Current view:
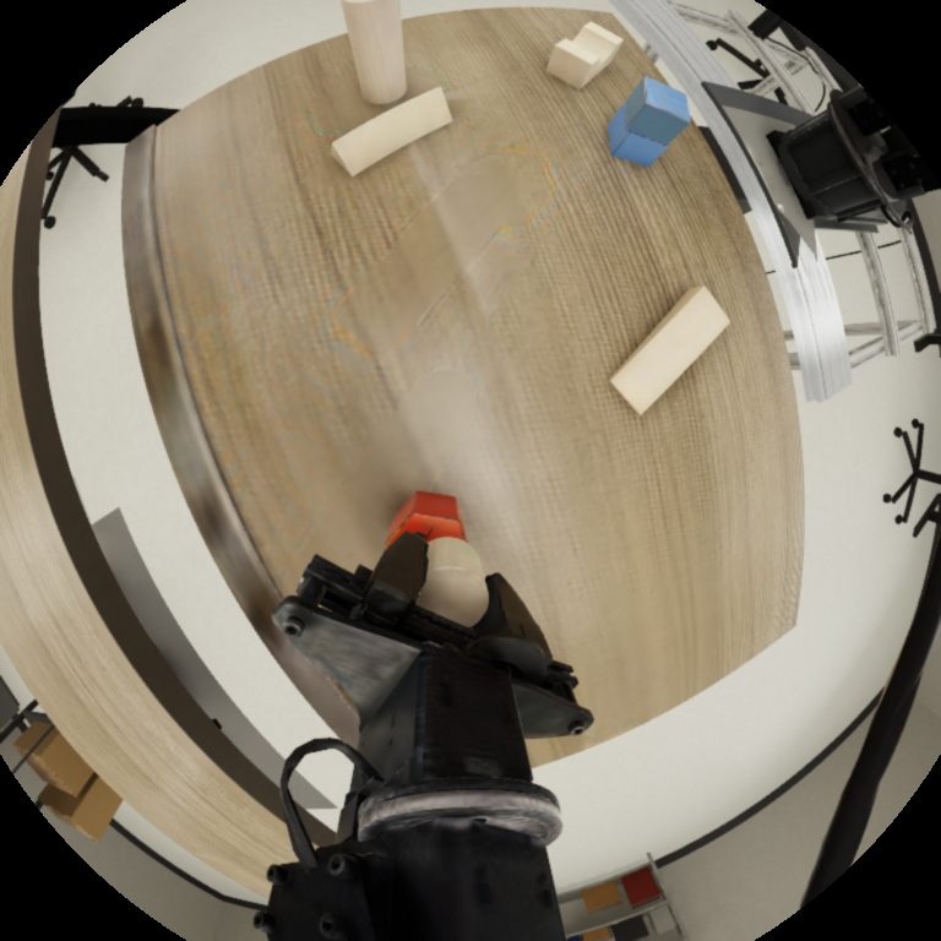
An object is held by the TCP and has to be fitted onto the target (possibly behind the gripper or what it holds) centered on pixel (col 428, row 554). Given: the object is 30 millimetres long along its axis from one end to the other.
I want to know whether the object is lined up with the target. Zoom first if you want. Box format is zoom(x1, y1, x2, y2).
zoom(340, 440, 550, 650)
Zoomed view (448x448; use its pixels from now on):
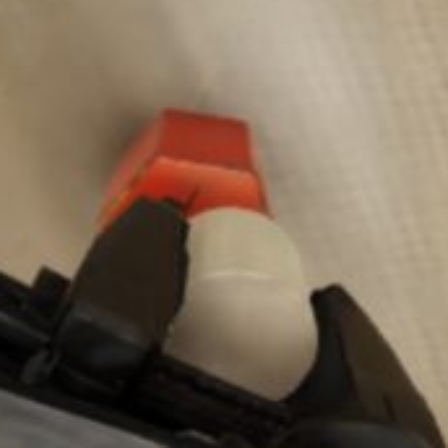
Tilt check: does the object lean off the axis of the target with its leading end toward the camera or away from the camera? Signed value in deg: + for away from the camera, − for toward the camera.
0
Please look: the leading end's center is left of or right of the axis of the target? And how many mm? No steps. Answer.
Right, 8 mm
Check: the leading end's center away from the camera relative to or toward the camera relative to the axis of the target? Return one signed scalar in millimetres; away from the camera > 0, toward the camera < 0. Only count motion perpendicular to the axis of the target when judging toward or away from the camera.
2
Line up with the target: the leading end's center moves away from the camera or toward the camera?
Toward
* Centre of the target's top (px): (190,244)
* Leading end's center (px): (229,272)
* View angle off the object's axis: 26°
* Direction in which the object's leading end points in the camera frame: [-0.09, -0.20, 0.98]
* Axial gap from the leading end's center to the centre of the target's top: 10 mm
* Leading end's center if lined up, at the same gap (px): (189,263)
